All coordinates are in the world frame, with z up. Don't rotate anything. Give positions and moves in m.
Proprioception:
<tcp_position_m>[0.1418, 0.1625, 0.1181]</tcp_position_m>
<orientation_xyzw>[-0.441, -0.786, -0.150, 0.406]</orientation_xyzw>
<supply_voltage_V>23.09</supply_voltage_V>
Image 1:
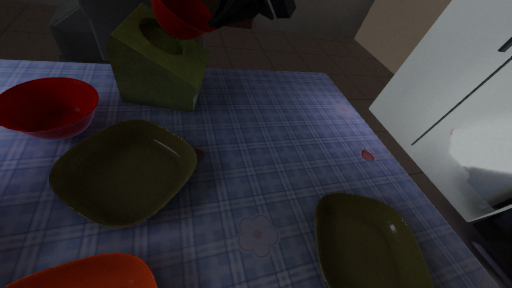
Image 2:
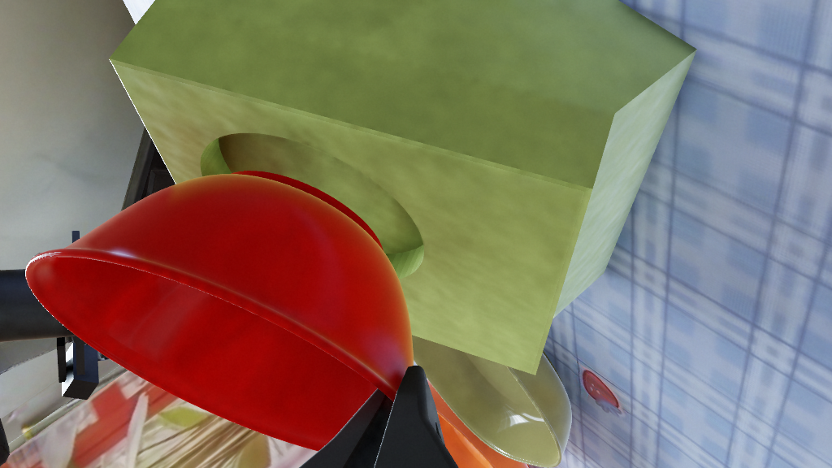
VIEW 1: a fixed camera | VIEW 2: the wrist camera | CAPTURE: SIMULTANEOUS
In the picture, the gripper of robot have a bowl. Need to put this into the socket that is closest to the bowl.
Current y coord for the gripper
0.1625 m
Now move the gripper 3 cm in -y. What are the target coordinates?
[0.1418, 0.1325, 0.1181]
